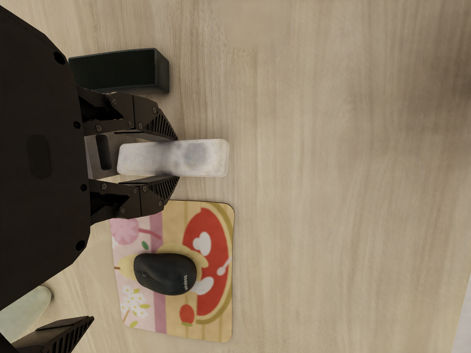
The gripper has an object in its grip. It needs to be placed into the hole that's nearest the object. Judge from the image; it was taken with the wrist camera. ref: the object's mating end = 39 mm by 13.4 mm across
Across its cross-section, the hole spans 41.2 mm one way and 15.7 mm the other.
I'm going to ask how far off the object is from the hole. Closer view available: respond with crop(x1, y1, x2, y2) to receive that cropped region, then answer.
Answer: crop(80, 50, 260, 230)
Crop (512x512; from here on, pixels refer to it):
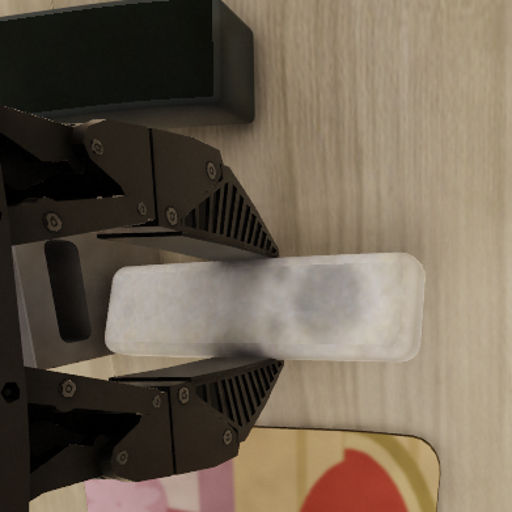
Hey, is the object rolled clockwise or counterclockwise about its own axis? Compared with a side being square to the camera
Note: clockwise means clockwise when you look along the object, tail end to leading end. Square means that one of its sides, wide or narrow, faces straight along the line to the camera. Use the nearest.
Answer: Clockwise
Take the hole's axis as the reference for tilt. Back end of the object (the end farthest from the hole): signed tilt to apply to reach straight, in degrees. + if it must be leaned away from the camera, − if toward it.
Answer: 12°
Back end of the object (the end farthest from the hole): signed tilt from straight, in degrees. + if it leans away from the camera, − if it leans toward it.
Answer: -12°
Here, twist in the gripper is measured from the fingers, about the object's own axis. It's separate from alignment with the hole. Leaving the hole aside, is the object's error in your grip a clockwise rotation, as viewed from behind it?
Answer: Yes
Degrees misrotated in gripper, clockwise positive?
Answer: +14°
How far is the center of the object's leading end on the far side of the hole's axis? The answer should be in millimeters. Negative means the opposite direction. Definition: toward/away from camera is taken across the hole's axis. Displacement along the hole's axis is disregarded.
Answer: 20.0
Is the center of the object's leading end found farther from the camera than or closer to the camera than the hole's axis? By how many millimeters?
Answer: Farther, 20.0 mm
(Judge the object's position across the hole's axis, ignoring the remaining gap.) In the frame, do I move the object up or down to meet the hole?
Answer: up
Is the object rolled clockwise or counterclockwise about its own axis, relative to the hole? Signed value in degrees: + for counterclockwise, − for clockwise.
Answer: -19
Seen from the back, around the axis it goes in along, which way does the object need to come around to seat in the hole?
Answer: Counterclockwise
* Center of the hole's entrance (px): (68, 291)
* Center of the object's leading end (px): (118, 311)
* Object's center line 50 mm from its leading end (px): (206, 309)
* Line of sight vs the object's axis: 38°
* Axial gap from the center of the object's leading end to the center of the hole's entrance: 4.2 mm
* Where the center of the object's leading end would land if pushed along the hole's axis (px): (109, 311)
